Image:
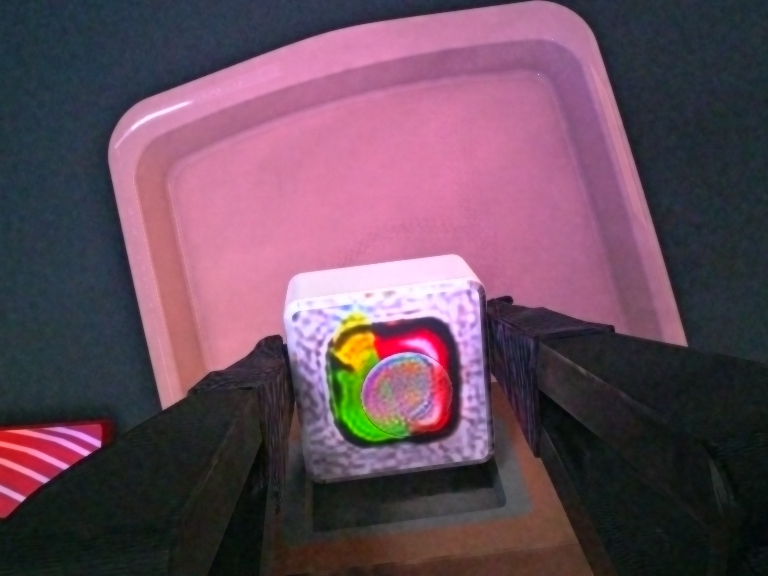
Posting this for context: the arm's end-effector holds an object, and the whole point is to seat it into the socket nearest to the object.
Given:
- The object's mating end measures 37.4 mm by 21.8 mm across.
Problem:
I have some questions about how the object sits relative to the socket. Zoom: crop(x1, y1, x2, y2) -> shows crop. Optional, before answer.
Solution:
crop(160, 140, 570, 550)
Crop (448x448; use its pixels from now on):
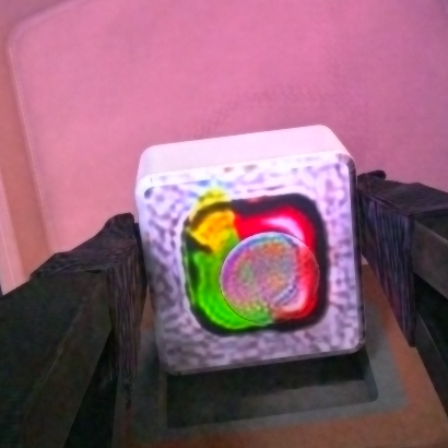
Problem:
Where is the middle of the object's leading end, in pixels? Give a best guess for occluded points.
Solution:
(260,341)
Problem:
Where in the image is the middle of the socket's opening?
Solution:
(263,367)
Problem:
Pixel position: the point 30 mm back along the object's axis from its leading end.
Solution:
(245,190)
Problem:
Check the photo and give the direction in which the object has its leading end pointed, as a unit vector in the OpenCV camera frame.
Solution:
[0.10, 0.96, 0.26]
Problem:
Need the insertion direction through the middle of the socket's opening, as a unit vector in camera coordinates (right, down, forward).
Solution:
[0.09, 0.85, 0.51]
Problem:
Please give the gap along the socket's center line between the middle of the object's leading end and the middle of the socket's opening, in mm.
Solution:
3.4 mm
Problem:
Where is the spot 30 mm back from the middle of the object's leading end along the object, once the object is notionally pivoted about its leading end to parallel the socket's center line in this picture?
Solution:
(246,211)
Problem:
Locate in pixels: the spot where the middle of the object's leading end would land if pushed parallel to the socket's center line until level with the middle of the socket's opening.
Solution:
(262,354)
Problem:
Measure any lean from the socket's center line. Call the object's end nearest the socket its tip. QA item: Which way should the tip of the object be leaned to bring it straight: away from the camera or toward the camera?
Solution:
The tip should be leaned 16° away from the camera.
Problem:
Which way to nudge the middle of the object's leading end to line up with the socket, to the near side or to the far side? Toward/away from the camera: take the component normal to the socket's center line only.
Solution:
Near side
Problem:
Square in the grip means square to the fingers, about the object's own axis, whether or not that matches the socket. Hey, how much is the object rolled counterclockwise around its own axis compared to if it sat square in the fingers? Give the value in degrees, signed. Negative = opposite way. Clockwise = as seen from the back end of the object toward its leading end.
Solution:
0
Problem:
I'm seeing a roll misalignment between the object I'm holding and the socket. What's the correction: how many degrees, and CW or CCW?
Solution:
2° CW
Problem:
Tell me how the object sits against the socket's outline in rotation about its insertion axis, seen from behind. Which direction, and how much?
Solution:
Counterclockwise, 2 degrees
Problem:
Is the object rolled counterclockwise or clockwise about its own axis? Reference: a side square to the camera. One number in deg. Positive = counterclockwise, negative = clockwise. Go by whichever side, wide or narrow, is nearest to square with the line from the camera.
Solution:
3
